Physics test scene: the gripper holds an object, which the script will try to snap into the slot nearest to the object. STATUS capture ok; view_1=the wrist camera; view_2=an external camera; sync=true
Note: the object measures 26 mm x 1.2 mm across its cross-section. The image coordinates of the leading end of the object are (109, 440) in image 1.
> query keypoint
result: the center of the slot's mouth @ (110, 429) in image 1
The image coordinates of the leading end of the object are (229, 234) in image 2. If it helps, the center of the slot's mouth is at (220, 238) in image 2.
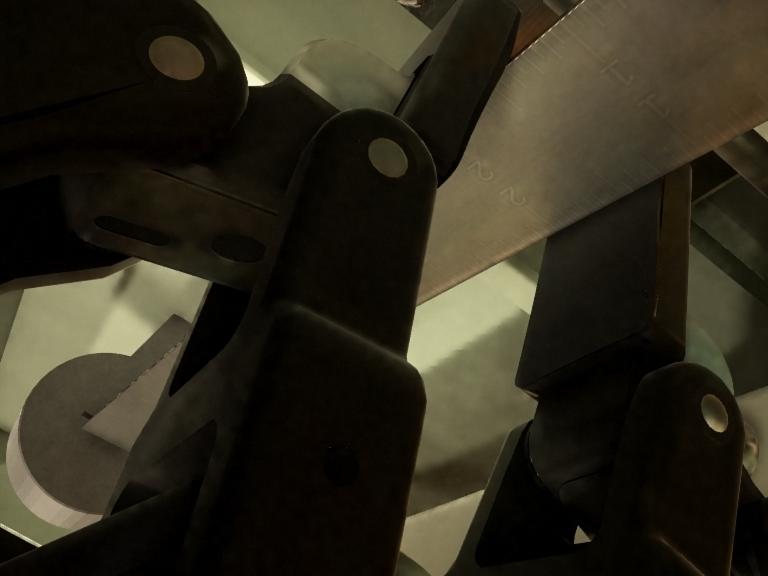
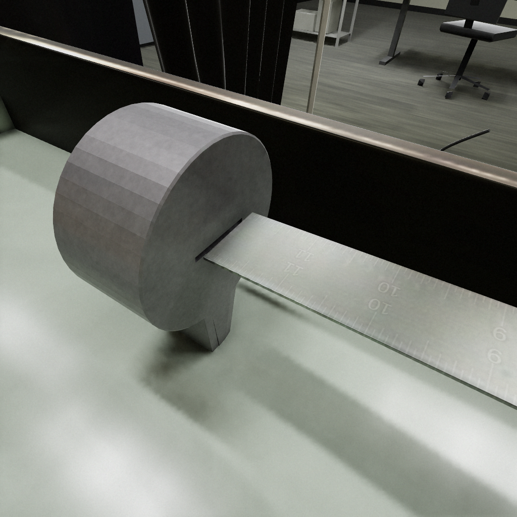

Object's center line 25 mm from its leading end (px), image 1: (123, 431)
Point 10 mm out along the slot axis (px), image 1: (115, 422)
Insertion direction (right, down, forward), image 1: [-0.52, 0.43, 0.73]
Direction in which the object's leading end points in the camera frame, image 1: [-0.53, 0.32, 0.79]
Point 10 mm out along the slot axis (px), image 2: (244, 249)
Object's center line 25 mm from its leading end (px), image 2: (295, 261)
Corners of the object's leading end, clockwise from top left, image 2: (202, 257), (252, 211), (252, 214), (203, 259)
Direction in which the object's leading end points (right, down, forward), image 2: [-0.82, -0.35, 0.46]
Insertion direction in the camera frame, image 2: [-0.85, -0.40, 0.35]
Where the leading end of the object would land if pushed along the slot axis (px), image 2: (216, 228)
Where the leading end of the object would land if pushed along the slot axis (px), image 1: (106, 444)
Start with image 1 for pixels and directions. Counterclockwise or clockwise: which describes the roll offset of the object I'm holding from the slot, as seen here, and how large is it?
Counterclockwise, 6°.
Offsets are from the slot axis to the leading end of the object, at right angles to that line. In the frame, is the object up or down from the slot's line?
It's down from the line in the frame.
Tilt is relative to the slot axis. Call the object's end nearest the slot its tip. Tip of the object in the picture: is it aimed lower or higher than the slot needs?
higher
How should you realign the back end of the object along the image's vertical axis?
Tilt it up
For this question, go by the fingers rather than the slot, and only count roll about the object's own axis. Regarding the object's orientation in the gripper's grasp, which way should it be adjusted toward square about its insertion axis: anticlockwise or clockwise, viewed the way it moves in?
Clockwise
